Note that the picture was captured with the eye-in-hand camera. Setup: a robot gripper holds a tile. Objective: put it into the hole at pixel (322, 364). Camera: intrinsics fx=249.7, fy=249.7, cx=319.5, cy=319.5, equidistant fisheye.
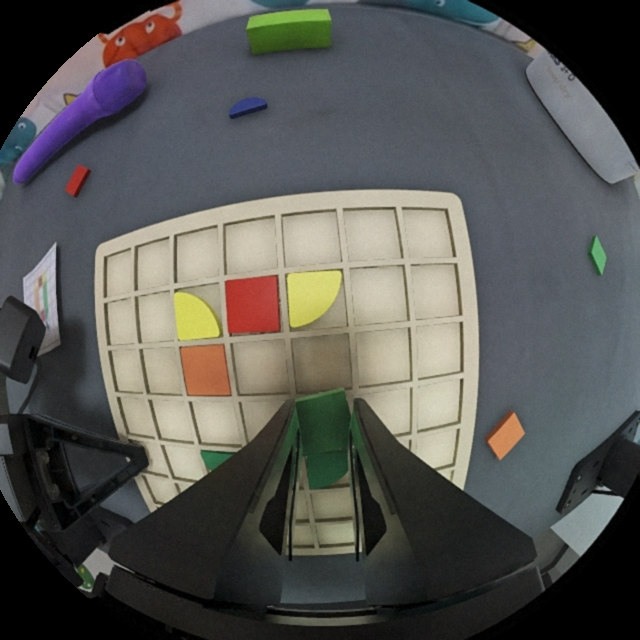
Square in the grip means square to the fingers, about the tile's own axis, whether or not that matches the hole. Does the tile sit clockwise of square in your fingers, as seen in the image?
No

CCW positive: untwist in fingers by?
-14°

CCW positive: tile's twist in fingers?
+14°

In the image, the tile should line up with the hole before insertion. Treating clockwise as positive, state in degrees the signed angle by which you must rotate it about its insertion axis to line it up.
+9°

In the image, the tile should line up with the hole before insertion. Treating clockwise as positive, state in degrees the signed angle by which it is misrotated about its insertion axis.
-9°

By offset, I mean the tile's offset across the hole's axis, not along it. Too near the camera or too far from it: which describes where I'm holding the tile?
Too far from it.

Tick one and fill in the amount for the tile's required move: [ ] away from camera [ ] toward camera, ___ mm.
Toward camera, 21.1 mm

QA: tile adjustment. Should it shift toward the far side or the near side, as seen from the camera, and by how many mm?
Near side, 21.1 mm
